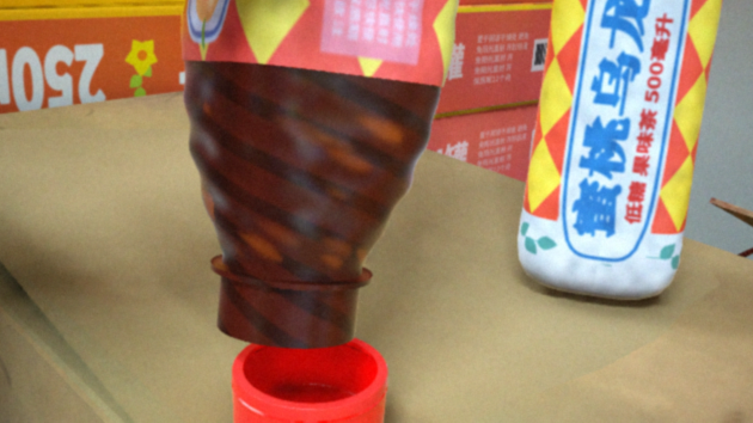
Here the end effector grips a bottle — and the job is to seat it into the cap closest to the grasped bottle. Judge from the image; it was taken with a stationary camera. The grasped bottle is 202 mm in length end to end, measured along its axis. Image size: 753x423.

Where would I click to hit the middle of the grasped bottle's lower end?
[286, 328]
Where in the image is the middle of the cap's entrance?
[310, 366]
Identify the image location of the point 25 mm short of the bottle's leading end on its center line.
[296, 227]
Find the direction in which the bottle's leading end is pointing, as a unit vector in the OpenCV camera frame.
[-0.10, 0.99, 0.11]
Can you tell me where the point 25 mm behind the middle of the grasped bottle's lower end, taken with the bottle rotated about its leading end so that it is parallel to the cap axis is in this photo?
[289, 233]
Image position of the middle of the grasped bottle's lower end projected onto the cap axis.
[312, 319]
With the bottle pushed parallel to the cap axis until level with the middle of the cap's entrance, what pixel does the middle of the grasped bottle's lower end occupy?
[285, 376]
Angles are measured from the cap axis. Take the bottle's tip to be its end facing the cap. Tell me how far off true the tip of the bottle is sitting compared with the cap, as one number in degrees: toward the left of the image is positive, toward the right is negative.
3.5°
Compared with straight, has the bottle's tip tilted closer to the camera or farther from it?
Closer to the camera.
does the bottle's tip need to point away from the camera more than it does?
yes
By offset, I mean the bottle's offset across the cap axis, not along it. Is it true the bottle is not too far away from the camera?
Yes
